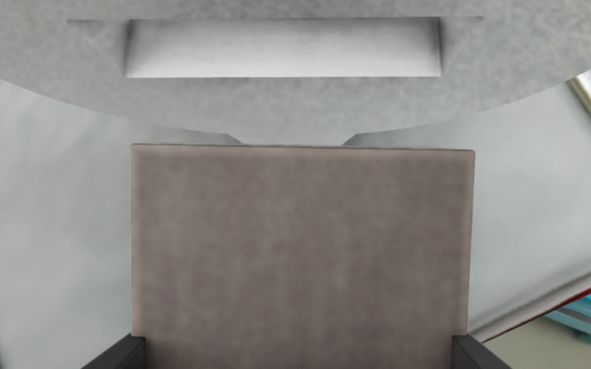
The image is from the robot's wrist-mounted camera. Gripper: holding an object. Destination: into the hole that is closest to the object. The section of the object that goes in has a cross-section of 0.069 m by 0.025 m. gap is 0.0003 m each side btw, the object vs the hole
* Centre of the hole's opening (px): (277, 51)
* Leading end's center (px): (302, 145)
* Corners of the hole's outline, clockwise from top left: (64, 19), (485, 16), (441, 76), (125, 77)
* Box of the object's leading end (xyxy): [128, 142, 477, 149]
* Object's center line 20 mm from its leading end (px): (300, 233)
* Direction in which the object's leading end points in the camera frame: [0.02, -1.00, -0.07]
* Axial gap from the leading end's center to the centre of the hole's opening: 14 mm
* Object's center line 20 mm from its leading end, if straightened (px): (301, 235)
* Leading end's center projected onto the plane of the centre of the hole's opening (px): (302, 85)
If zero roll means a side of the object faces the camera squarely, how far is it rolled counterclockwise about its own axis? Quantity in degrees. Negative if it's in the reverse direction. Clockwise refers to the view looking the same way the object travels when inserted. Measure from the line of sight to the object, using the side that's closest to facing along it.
+1
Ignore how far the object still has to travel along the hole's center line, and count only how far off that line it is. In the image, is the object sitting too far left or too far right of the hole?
Right
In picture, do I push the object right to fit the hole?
No
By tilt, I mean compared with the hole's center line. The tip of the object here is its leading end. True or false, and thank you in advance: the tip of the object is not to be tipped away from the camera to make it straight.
False
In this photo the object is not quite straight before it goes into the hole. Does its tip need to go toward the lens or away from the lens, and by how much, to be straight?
Away from the lens, 14°
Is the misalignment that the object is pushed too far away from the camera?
Yes
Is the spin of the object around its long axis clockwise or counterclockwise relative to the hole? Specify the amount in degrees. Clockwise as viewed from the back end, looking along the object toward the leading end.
1° clockwise
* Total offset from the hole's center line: 18 mm
